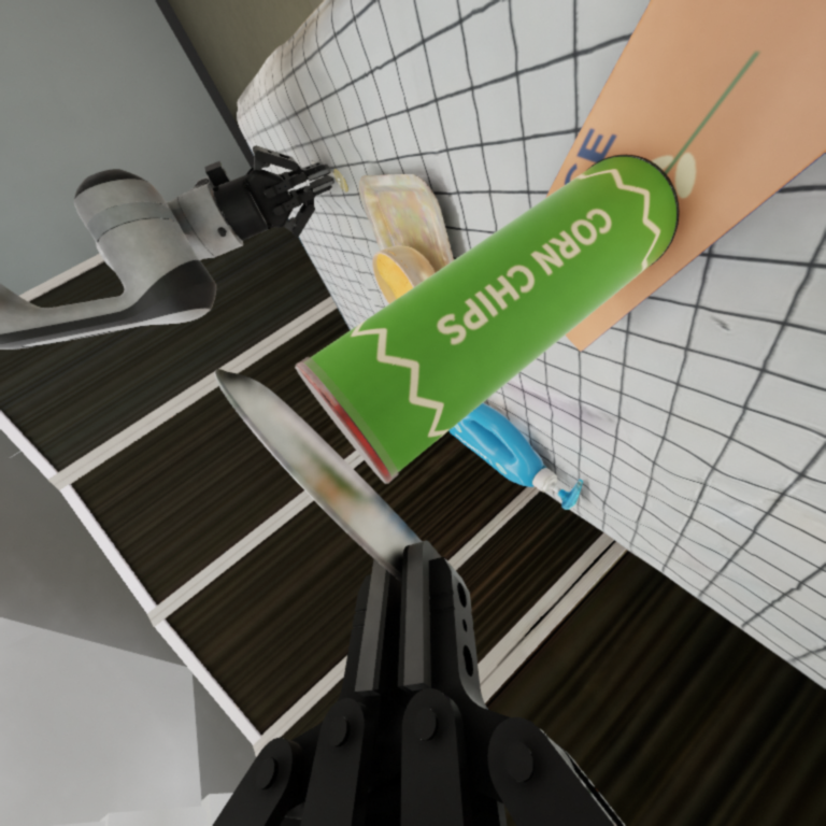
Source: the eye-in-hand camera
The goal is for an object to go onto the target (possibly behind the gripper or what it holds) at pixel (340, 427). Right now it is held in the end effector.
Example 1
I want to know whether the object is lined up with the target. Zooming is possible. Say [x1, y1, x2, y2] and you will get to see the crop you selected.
[200, 310, 600, 710]
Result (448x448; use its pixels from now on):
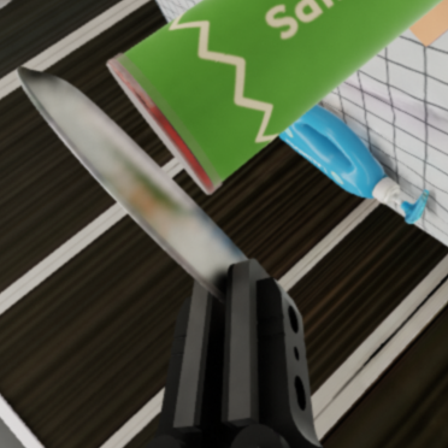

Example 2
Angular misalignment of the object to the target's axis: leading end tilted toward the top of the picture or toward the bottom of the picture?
up

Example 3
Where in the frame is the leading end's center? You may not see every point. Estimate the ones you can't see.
[167, 177]

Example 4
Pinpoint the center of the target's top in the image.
[157, 131]

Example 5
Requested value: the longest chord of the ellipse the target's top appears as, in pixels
169

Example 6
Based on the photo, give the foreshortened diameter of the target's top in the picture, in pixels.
6

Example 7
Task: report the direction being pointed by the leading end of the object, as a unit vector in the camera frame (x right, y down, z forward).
[0.69, -0.69, 0.21]

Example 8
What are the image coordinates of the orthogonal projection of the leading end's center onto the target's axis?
[140, 143]

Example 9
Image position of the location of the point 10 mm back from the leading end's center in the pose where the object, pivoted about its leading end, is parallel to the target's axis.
[148, 193]

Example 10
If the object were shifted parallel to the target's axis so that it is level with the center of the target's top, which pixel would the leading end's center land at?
[183, 165]
